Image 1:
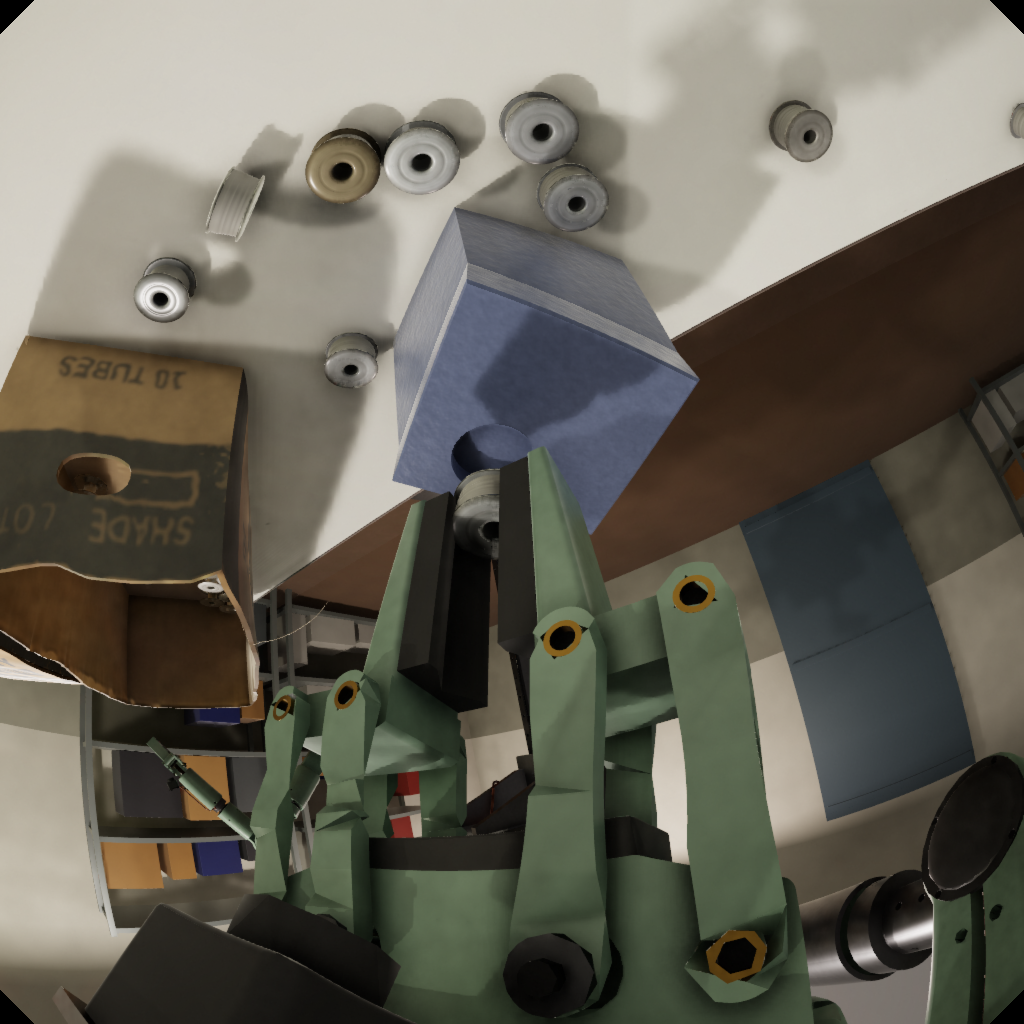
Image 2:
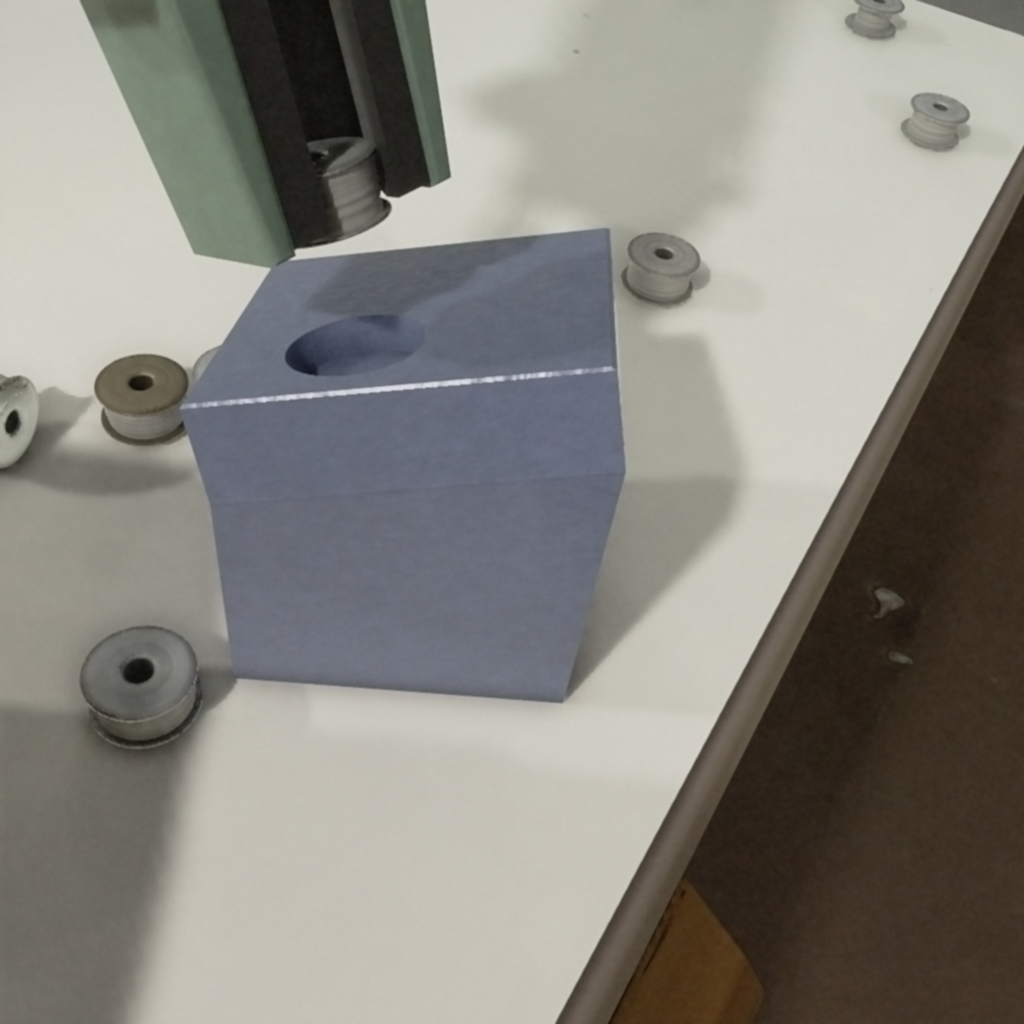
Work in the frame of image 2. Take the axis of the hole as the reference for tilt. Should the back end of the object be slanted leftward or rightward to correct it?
It should be slanted rightward.

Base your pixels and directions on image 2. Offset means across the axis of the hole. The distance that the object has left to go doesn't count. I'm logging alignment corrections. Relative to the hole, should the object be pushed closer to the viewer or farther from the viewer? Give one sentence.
It should be pushed closer to the viewer.

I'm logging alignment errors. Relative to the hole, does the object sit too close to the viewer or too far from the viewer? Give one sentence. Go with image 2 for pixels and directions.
It sits too far from the viewer.
